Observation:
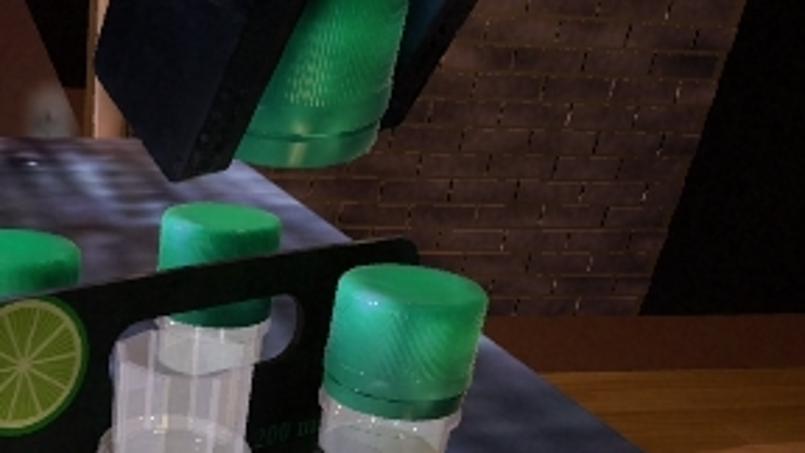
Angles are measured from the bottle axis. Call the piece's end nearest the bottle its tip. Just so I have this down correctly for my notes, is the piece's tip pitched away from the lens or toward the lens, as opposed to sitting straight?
Away

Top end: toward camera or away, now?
toward

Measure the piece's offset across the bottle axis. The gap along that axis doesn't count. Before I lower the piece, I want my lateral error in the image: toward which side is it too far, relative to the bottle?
The right.

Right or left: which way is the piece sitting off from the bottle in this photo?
right

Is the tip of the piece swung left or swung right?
It's swung left.

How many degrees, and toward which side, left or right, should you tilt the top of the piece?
2 degrees, left

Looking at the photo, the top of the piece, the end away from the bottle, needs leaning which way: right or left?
left

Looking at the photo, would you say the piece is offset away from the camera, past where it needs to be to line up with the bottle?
No
